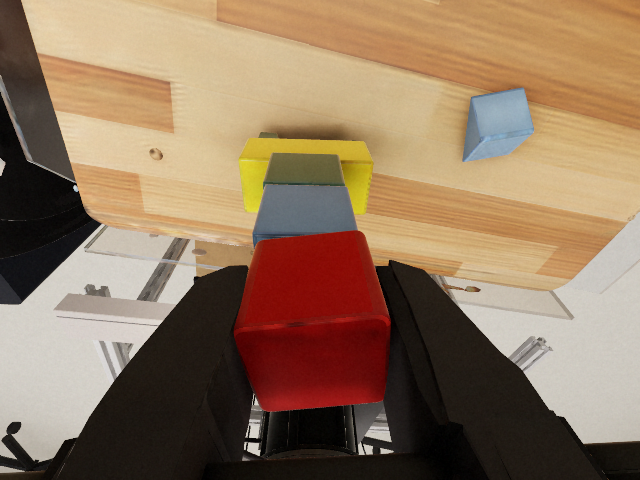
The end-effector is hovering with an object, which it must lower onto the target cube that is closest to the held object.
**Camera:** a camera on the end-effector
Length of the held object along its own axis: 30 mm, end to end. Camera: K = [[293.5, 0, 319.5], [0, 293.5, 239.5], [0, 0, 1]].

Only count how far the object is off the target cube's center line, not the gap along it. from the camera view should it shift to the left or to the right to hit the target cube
to the left
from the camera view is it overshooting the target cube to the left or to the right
to the right
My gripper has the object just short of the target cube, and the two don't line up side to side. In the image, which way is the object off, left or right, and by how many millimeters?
Right, 3 mm
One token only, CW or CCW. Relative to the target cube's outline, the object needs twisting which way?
CW
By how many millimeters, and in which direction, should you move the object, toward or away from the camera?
1 mm away from the camera
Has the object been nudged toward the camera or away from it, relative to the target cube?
Toward it
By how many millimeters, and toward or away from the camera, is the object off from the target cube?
1 mm toward the camera.
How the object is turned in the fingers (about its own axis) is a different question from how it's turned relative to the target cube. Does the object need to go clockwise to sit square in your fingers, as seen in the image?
Yes
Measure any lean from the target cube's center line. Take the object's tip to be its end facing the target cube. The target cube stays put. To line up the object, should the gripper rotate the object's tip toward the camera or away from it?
Rotate the tip 4° toward the camera.
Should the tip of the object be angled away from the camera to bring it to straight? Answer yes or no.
no
